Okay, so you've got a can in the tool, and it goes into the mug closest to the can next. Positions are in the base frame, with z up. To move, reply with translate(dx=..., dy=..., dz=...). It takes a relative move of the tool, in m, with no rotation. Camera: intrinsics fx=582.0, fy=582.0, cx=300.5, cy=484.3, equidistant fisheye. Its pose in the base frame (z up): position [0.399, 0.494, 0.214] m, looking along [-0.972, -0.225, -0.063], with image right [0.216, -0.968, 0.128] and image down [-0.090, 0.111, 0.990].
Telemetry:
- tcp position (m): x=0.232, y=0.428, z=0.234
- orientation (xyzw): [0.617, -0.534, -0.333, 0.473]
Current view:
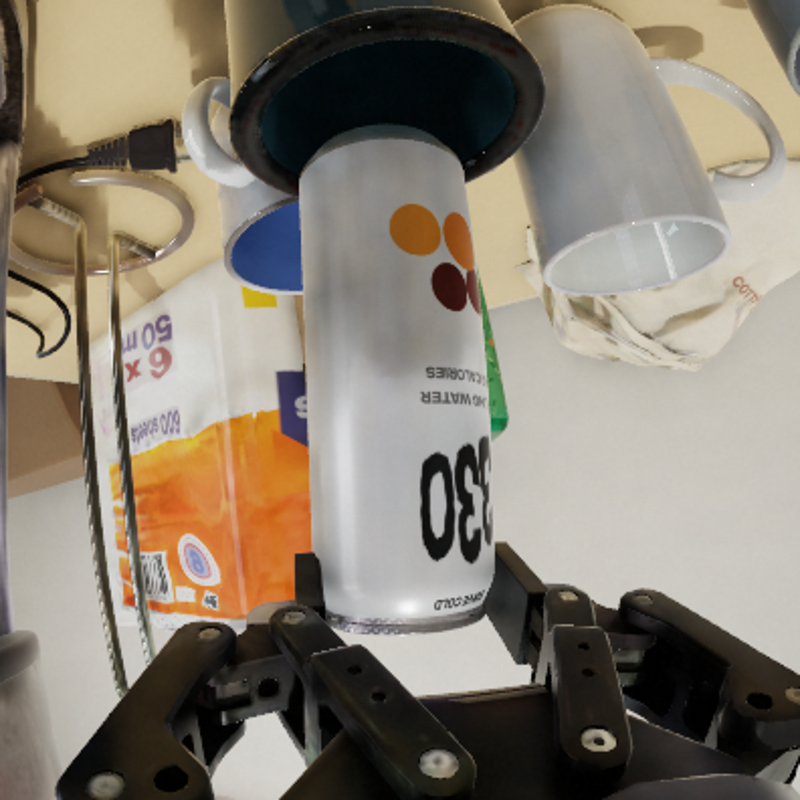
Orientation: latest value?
[0.617, -0.534, -0.333, 0.473]
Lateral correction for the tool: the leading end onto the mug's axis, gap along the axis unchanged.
translate(dx=0.012, dy=-0.001, dz=0.000)
